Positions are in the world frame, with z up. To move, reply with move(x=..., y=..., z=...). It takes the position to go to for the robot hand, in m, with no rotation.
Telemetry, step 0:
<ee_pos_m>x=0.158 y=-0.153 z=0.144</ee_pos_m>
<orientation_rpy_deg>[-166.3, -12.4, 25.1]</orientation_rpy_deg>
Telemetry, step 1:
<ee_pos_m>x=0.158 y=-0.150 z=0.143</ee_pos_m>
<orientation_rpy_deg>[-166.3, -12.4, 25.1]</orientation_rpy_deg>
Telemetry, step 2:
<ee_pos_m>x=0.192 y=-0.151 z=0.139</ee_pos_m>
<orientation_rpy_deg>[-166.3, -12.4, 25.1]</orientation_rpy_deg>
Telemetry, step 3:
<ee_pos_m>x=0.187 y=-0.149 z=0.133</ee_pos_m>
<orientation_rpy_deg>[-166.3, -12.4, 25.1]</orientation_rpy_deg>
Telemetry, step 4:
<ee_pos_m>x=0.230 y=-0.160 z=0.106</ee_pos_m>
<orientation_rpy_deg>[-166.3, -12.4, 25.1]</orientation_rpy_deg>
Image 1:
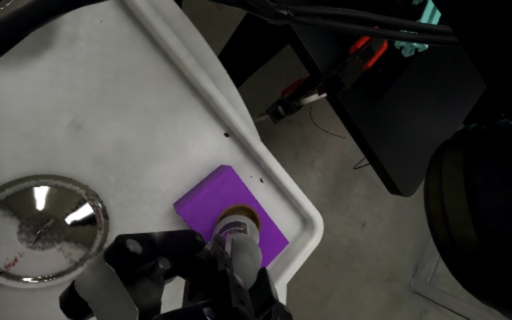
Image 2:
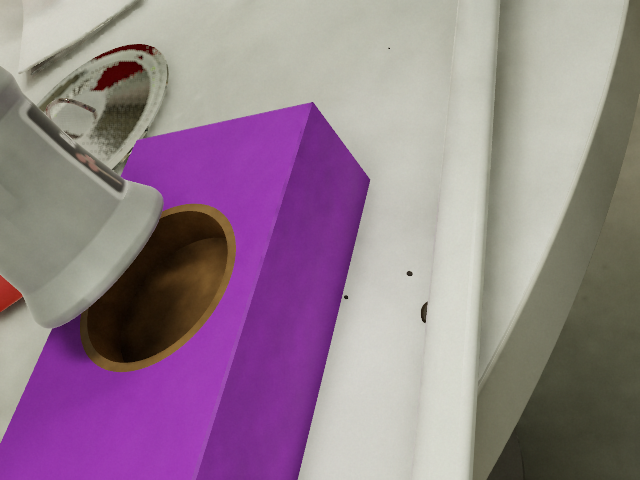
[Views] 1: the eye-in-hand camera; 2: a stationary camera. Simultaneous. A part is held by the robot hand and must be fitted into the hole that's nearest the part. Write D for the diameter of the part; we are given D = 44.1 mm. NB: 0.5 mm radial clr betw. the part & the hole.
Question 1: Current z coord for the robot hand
0.106 m

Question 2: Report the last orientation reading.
[-166.3, -12.4, 25.1]
